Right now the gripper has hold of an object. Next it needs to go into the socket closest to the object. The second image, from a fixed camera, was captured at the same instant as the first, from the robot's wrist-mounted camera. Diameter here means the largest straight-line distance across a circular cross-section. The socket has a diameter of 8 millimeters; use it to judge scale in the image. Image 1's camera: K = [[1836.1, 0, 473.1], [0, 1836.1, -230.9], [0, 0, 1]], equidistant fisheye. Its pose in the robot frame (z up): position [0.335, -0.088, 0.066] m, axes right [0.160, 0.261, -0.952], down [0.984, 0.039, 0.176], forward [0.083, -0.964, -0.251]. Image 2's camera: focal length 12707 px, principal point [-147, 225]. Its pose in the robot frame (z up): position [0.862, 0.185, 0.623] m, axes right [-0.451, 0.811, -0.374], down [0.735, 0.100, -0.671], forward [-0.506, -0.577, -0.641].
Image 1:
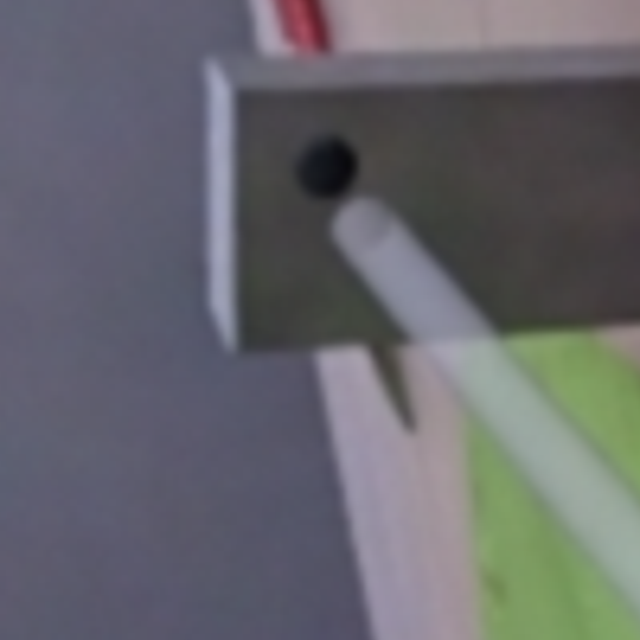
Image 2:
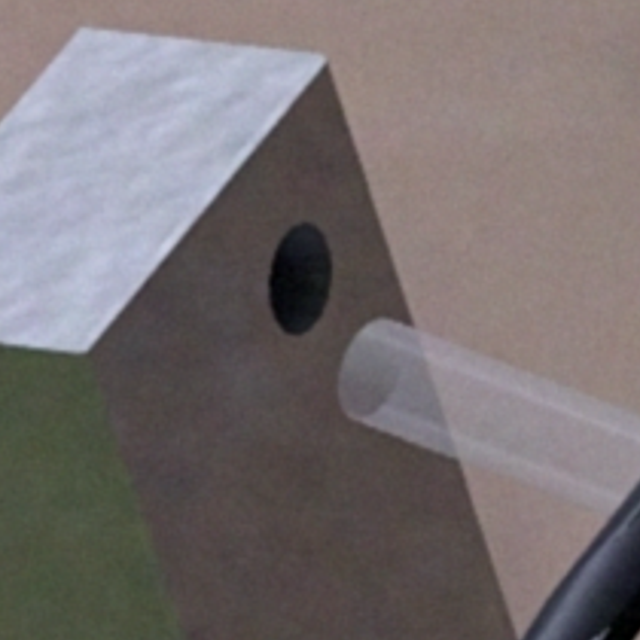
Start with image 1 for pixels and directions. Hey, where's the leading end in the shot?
[363, 225]
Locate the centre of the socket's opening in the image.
[327, 168]
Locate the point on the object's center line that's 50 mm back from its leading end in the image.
[535, 433]
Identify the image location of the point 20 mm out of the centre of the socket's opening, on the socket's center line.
[360, 211]
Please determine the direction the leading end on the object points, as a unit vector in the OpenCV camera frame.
[-0.38, -0.19, 0.90]
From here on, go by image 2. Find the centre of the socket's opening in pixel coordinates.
[300, 279]
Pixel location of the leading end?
[370, 368]
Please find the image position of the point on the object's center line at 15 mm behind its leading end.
[540, 434]
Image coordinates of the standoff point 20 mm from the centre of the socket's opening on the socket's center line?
[540, 308]
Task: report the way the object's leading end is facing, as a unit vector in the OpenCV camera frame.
[-0.75, -0.29, 0.59]
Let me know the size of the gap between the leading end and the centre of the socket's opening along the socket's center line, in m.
0.0081 m
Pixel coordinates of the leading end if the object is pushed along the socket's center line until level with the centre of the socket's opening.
[274, 356]
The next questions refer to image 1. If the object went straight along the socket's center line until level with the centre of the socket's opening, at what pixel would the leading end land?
[350, 207]
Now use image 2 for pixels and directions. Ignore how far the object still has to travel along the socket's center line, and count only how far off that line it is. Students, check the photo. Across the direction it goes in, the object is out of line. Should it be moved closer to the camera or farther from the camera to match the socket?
Farther
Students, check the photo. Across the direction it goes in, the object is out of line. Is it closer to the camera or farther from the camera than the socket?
Closer
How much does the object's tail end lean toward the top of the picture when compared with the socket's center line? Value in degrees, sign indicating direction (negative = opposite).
-11
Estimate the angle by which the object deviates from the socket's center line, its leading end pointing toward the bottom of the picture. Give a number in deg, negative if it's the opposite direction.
-11
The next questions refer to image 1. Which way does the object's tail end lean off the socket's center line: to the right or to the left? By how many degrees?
right, 7 degrees
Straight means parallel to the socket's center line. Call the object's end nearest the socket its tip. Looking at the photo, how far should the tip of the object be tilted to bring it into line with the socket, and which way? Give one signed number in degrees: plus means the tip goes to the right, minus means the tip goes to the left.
7°
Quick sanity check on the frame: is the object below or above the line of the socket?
Below
